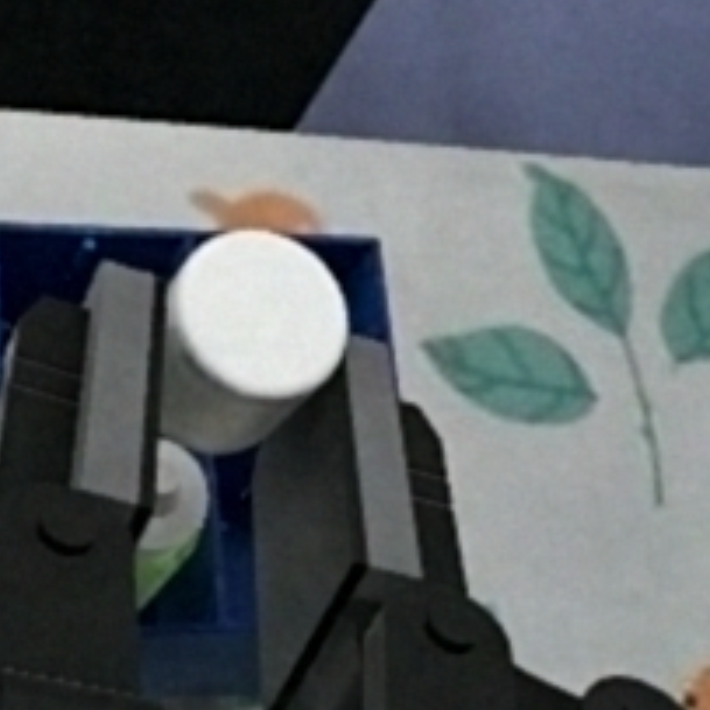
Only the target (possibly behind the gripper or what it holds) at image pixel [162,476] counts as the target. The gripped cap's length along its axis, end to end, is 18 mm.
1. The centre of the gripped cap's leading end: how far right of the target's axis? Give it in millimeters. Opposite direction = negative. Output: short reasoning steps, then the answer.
Leading end at x=208, y=374, target at x=162, y=476
Gap along the axis ≈ 36.5 mm
Pushed straight on, it lands at x=132, y=483
Its miss has a component of 30.1 px left
Scale that way ≈ 7.91 px/mm
Offset = 30.1 / 7.91 = 3.8 mm
=> -3.8

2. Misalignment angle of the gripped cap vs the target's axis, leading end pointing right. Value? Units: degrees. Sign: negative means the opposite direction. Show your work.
Leading end at x=208, y=374
10 mm back along its center line: x=238, y=340
If it were straight, that would be at x=234, y=337
The difference has a component of 3.8 px right
At about 9.61 px/mm, that's 3.8 / 9.61 = 0.4 mm
Its top leans asin(0.4 / 10) = 2° that way, so its leading end points left
=> -2

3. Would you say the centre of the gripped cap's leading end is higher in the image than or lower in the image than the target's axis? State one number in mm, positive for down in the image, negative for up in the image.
1.4

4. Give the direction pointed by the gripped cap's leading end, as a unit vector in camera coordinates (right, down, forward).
[-0.36, 0.42, 0.83]

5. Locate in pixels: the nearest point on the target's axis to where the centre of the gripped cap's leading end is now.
x=243, y=366
